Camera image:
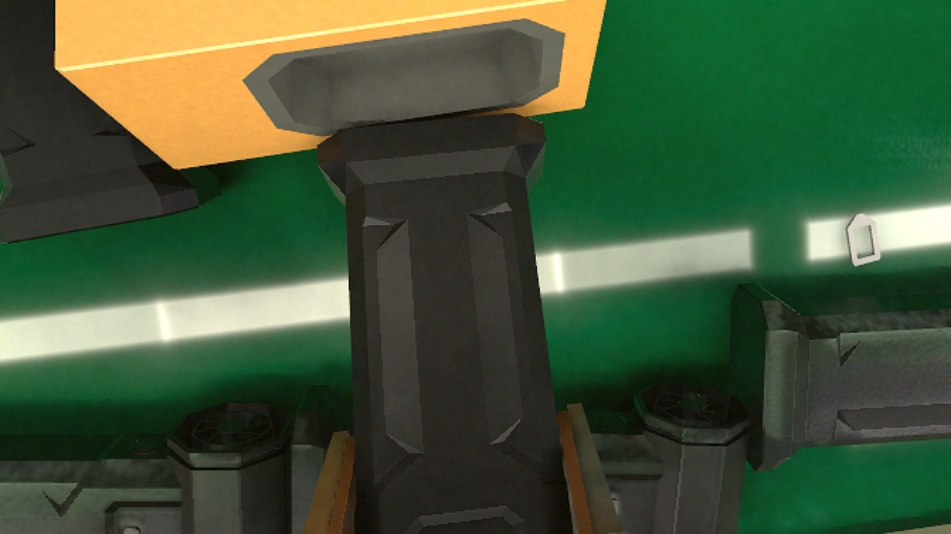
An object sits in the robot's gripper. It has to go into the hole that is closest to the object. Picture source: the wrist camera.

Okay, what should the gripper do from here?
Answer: Tilt the object's rear end 3.3° to the right and 3.8° further from the camera, pivoting on its leading end. Shift the object 3.0 mm to the left and 33.2 mm nearer to the camera. Then guide it straight in.

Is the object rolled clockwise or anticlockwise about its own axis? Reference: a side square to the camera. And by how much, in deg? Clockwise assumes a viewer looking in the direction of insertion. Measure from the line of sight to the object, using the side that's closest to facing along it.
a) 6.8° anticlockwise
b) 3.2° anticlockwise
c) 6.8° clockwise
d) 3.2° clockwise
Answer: b

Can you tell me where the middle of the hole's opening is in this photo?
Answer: (413,83)

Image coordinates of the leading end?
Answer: (434,149)

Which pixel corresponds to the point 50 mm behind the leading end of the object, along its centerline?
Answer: (448,317)

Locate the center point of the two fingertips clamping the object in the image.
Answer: (461,445)

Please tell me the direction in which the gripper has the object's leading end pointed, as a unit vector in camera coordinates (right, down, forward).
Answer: [-0.12, -0.93, 0.35]

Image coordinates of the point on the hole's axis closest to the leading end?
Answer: (415,97)

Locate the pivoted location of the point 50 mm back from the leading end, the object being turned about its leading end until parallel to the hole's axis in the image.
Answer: (460,318)

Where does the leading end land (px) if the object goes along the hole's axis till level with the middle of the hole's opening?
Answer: (432,137)
